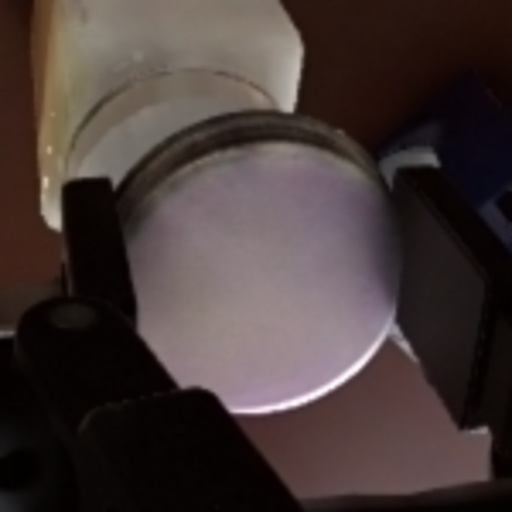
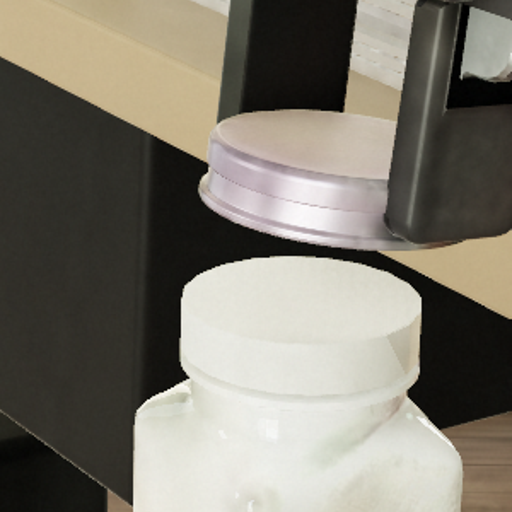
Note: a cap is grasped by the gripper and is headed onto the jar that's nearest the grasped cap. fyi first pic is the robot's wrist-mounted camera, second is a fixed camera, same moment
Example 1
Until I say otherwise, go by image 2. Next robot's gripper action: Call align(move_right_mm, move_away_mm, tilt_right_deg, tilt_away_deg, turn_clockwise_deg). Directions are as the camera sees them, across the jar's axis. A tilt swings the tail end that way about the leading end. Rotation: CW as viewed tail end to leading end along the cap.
align(-5.2, 3.1, -4, -4, 0)
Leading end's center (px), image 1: (248, 252)
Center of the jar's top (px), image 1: (192, 208)
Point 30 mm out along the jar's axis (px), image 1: (224, 322)
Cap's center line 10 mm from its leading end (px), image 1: (261, 285)
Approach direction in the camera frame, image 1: [-0.02, -0.43, 0.90]
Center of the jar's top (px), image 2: (301, 298)
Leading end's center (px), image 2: (337, 209)
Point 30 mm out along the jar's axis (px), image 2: (308, 121)
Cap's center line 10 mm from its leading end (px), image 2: (345, 148)
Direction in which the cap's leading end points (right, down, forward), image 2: [-0.08, 0.94, 0.32]
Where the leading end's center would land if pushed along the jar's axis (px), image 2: (333, 306)
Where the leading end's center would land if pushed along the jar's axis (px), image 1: (228, 194)
